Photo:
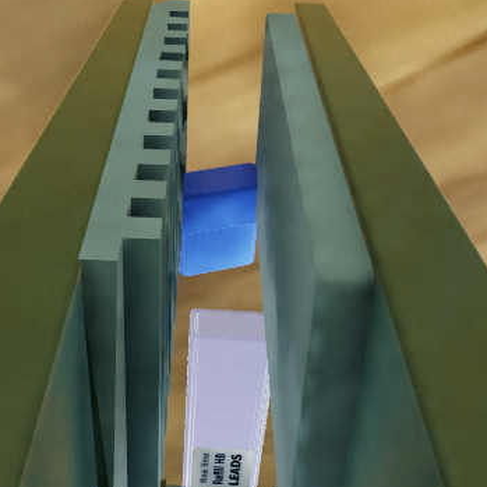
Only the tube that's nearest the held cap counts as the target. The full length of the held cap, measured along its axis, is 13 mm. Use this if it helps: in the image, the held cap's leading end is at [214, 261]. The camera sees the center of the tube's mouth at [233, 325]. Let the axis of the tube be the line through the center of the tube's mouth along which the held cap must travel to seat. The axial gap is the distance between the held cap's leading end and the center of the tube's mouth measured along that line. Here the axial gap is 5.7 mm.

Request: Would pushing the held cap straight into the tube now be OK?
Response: No. Roll the held cap 18.4° clockwise, as seen from its tail end. Move the held cap 2.9 mm right and 4.6 mm closer to the camera. Then slide it straight in.

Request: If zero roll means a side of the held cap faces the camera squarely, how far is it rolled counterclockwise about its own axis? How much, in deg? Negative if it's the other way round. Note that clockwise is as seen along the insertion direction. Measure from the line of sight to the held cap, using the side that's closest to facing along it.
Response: 19.3

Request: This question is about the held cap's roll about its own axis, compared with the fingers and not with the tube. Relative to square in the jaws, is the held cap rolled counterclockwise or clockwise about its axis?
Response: Counterclockwise
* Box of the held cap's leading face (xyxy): [174, 245, 255, 279]
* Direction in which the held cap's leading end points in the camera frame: [-0.03, 0.84, 0.54]
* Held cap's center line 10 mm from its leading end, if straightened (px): [218, 198]
